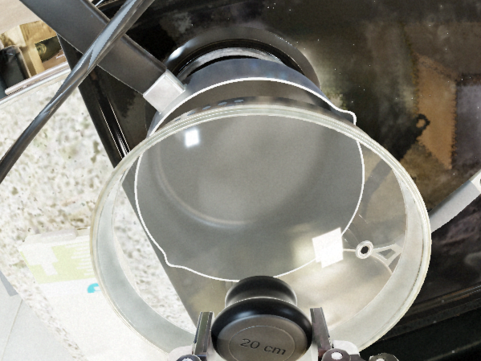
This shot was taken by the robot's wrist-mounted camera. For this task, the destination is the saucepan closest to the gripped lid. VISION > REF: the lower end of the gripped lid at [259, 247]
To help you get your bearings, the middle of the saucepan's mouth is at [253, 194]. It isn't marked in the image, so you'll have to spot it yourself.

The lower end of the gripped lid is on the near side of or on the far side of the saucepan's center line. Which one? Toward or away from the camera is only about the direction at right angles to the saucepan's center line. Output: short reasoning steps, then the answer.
Leading end at [259, 247], saucepan at [253, 194]
Gap along the axis ≈ 94.0 mm
Pushed straight in, it lands at [244, 178]
Its miss has a component of 18.3 px to the near side
Scale that way ≈ 1.01 px/mm
Offset = 18.3 / 1.01 = 18.1 mm
Final answer: Near side

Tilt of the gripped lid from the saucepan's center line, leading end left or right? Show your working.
Leading end at [259, 247]
50 mm back along its center line: [260, 301]
If it were straight, that would be at [272, 303]
The difference has a component of 10.7 px left
At about 1.82 px/mm, that's 10.7 / 1.82 = 5.9 mm
Its tail end leans asin(5.9 / 50) = 7° that way, so its leading end points right
Final answer: Right

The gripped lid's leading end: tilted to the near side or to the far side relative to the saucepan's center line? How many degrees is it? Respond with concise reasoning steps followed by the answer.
If it were straight, the gripped lid would be seen about 40° from end-on
It's seen about 36° from end-on
Its tail end leans 40 - 36 = 4° to the near side, so its leading end points to the far side
Final answer: Far side, 4°

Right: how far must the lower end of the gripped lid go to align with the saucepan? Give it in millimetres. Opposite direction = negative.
4.1
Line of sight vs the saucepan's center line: 32°
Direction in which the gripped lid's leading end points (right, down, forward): [-0.03, -0.60, 0.80]
